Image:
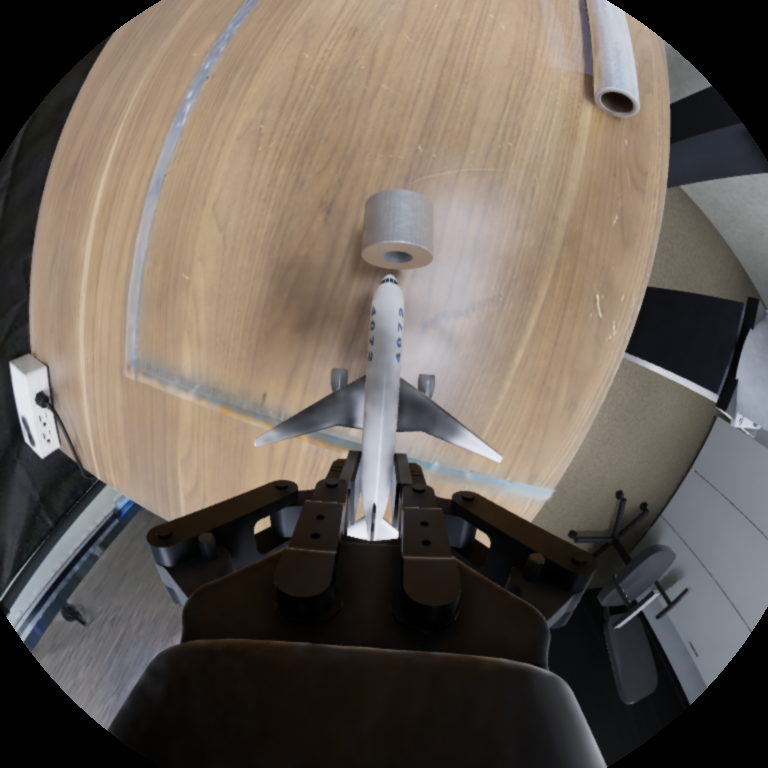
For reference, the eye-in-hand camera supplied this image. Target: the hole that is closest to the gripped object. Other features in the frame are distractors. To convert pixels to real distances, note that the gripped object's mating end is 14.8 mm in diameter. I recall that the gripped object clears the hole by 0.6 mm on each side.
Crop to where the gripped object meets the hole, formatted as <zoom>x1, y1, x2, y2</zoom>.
<zoom>320, 220, 510, 410</zoom>
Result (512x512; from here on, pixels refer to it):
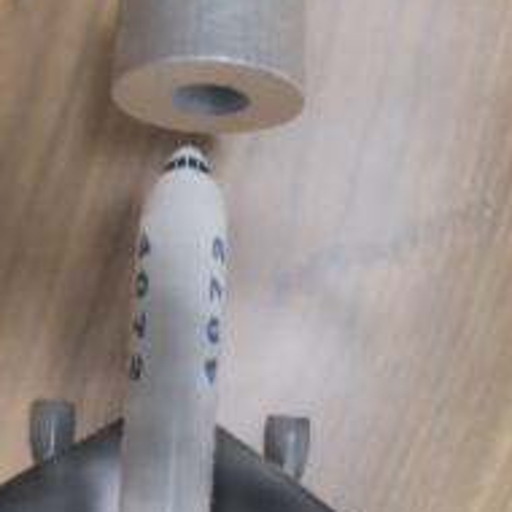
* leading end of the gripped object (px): (188, 146)
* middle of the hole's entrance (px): (208, 100)
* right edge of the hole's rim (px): (250, 103)
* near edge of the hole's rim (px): (209, 84)

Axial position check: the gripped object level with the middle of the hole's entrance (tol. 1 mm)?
no
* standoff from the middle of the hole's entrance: 10.0 mm
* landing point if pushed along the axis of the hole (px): (191, 98)
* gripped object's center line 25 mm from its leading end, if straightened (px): (181, 274)

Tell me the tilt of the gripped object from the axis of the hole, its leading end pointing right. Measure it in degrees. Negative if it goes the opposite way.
1

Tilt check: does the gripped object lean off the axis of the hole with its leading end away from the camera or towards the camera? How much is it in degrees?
0 degrees

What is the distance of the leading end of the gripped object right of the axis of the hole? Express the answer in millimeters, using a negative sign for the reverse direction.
-3.2
